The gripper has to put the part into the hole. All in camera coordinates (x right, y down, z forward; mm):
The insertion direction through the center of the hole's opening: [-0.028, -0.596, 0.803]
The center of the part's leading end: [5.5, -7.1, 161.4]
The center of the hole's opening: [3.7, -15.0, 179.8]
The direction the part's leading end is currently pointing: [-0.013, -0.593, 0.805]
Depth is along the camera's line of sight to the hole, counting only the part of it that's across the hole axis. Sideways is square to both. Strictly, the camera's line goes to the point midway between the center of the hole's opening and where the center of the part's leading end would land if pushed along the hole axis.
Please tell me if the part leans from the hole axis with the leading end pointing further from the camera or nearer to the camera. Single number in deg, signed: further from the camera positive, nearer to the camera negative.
0.3

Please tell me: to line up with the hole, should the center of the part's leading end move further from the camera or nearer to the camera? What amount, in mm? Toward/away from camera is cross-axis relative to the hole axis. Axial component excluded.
further, 4.4 mm

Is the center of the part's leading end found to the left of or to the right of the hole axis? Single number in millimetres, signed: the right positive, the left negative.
1.7

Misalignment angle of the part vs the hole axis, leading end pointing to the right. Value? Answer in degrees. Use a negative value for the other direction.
0.8
